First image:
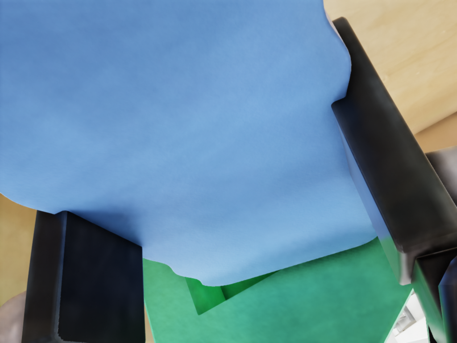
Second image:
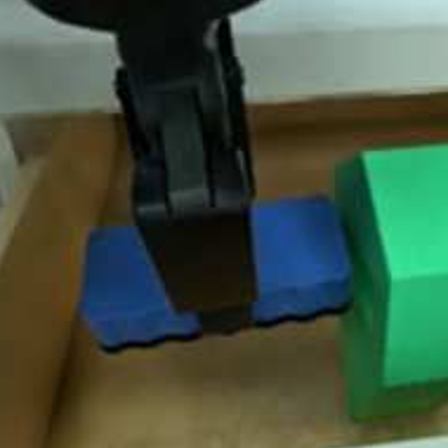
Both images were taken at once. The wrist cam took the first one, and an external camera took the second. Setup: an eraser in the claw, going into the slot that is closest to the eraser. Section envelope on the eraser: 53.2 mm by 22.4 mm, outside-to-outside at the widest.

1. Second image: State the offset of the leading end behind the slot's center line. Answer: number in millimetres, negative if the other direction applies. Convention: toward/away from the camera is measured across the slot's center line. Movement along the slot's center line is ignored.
7

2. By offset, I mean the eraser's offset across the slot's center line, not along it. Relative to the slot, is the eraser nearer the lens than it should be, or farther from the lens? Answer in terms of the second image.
Farther

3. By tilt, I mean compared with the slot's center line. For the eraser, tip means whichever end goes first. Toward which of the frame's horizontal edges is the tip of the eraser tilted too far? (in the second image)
Toward the top edge

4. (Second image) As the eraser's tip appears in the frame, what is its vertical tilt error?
Tip tilted up

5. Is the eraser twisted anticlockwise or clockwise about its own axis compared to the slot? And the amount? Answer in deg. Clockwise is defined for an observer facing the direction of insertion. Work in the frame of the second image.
clockwise, 12°

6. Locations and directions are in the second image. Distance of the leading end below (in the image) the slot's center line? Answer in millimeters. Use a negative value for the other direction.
-8

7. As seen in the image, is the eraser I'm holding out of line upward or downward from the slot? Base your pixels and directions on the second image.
upward

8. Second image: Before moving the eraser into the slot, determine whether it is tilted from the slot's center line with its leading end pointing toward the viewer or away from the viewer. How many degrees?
toward, 3°
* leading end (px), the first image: [282, 232]
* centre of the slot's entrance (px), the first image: [254, 242]
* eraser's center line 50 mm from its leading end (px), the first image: [213, 151]
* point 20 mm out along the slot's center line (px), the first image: [231, 225]
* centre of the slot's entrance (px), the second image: [356, 268]
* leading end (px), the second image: [343, 250]
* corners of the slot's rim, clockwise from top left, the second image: [342, 211], [374, 283], [371, 331], [341, 256]
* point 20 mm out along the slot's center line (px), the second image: [309, 273]
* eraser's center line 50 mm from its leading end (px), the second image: [227, 269]
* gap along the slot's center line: 3 mm
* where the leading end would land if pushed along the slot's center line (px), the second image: [350, 249]
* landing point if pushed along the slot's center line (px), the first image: [285, 235]

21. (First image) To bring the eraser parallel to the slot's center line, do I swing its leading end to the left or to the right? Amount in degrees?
left, 1°

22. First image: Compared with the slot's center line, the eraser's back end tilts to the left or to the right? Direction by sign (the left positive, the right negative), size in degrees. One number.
1
